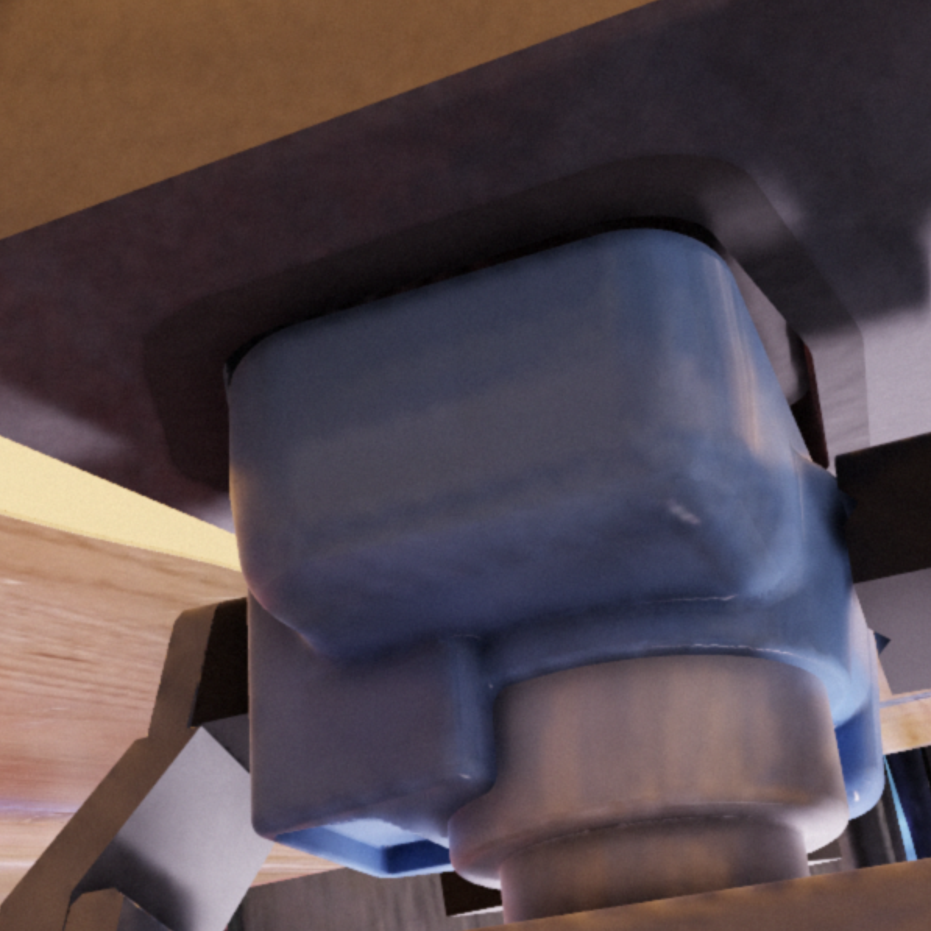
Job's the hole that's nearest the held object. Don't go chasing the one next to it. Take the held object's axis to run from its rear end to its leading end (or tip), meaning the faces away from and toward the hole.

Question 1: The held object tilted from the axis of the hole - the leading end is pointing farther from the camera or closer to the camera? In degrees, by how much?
8.1 degrees farther
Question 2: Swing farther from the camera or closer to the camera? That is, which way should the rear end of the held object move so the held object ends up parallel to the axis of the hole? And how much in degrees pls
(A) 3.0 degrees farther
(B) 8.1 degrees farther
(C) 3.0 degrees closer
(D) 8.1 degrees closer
B
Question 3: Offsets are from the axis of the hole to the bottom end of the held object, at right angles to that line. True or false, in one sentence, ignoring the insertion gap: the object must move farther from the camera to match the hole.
True, it must move farther from the camera.
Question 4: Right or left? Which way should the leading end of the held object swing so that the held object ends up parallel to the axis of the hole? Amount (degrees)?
3.7 degrees left
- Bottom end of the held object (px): (568, 483)
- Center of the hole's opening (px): (556, 438)
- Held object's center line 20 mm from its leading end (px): (589, 665)
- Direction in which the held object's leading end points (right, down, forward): [-0.10, -0.91, 0.40]
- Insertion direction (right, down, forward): [-0.17, -0.95, 0.27]
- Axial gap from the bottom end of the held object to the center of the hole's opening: 7 mm
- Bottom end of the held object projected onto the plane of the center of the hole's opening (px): (556, 420)
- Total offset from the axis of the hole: 6 mm
